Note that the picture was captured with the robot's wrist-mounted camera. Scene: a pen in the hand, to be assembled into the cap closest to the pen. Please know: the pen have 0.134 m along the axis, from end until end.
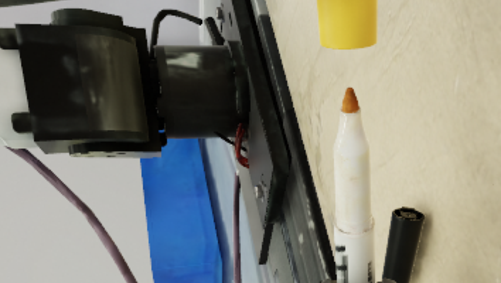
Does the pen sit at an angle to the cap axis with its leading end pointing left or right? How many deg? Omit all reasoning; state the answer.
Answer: 0.4 degrees right

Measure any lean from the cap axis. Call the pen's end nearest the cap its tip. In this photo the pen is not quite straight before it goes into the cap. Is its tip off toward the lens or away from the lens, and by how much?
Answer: Toward the lens, 9.6°

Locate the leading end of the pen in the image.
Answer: [349, 87]

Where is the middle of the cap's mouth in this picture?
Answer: [348, 43]

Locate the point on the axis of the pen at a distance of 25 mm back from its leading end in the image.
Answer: [353, 191]

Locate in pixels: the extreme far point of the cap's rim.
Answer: [348, 38]

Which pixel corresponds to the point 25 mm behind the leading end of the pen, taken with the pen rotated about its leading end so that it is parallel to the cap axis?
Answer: [354, 201]

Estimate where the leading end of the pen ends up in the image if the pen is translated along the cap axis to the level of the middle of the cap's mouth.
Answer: [348, 43]
